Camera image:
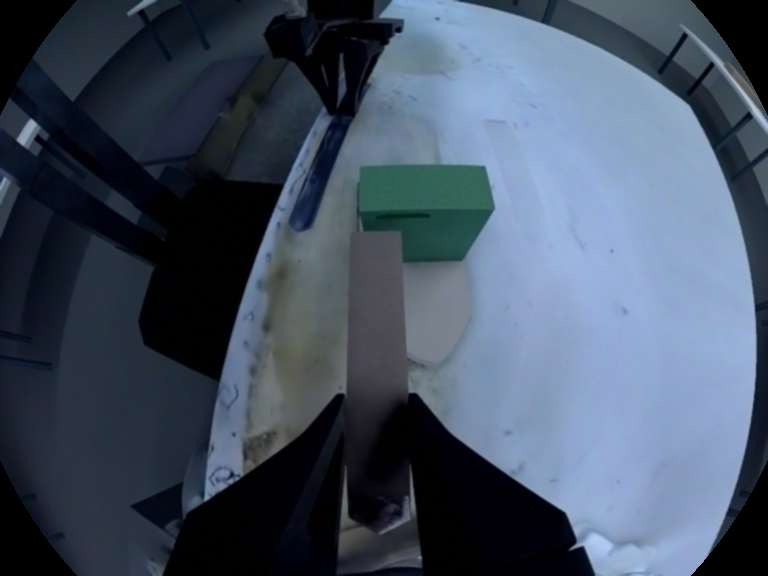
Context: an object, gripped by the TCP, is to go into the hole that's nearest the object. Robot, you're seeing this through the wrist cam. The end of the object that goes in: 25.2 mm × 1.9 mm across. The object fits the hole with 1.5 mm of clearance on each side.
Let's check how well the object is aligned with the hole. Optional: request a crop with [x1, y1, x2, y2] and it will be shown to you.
[260, 150, 540, 430]
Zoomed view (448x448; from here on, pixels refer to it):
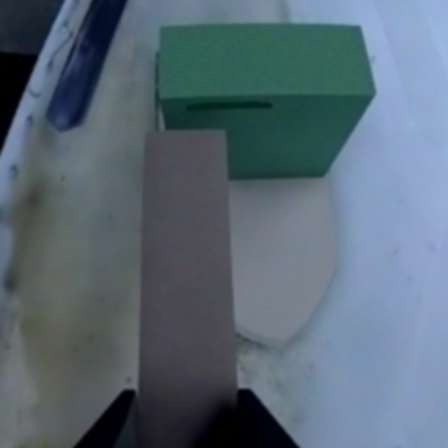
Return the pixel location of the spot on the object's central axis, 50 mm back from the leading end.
(186, 287)
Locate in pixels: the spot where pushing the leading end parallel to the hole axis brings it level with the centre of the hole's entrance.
(184, 105)
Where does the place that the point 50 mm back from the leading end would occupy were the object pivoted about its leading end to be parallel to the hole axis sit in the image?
(189, 293)
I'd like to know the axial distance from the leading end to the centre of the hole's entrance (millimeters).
9 mm
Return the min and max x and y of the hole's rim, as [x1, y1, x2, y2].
[184, 101, 271, 110]
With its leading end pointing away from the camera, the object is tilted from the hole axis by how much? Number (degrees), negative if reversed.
10
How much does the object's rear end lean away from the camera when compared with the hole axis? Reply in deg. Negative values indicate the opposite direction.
-10
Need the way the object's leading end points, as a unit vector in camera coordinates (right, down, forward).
[-0.02, -0.91, 0.42]
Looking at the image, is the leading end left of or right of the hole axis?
Left
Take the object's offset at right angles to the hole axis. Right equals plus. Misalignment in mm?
-14 mm
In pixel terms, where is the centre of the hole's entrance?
(228, 105)
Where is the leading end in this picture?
(185, 131)
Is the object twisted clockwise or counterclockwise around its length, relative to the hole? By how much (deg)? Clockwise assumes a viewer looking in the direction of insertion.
Clockwise, 1°
